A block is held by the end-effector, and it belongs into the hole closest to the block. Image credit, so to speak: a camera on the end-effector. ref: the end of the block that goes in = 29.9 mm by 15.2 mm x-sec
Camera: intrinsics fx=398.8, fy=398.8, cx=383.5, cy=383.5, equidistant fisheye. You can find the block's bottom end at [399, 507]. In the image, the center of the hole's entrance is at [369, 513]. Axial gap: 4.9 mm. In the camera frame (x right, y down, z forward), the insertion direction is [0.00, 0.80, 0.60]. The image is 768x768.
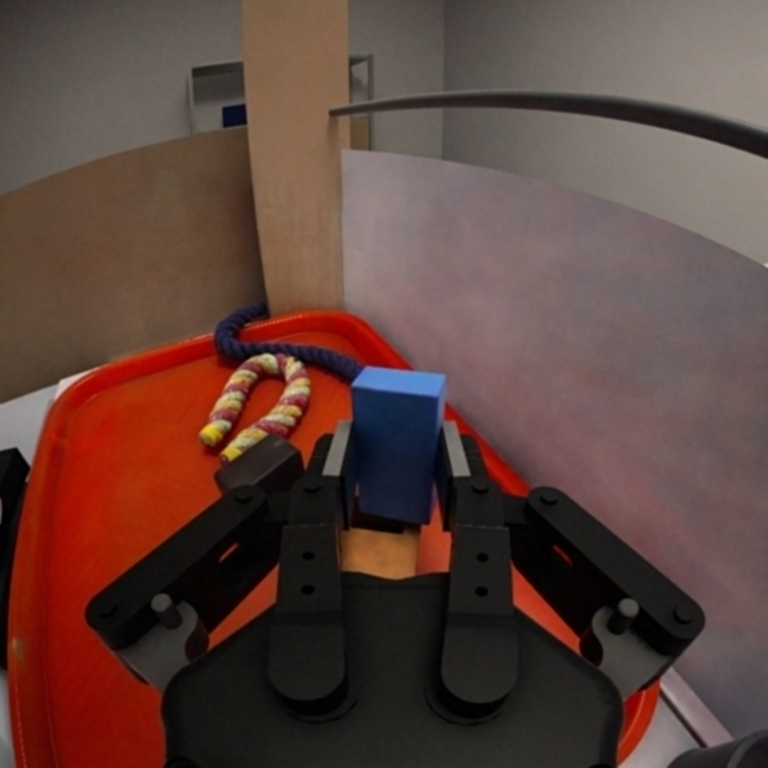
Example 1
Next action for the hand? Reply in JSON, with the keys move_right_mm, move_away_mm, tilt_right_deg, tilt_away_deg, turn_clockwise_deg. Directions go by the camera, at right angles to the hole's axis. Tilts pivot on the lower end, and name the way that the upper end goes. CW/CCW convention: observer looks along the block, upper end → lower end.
{"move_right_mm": -12.6, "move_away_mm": 0.6, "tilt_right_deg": 1, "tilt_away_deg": -8, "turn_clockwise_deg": -8}
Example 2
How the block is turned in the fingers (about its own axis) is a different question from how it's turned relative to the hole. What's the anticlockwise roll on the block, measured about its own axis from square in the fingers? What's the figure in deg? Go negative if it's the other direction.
-15
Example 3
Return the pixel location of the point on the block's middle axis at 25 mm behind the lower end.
[398, 461]
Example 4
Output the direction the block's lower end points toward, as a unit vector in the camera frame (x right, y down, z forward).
[0.03, 0.88, 0.47]
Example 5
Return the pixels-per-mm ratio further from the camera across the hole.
1.9
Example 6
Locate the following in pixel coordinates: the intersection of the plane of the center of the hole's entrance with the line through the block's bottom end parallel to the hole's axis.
[398, 514]
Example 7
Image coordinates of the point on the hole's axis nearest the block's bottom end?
[368, 506]
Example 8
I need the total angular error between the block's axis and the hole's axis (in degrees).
8
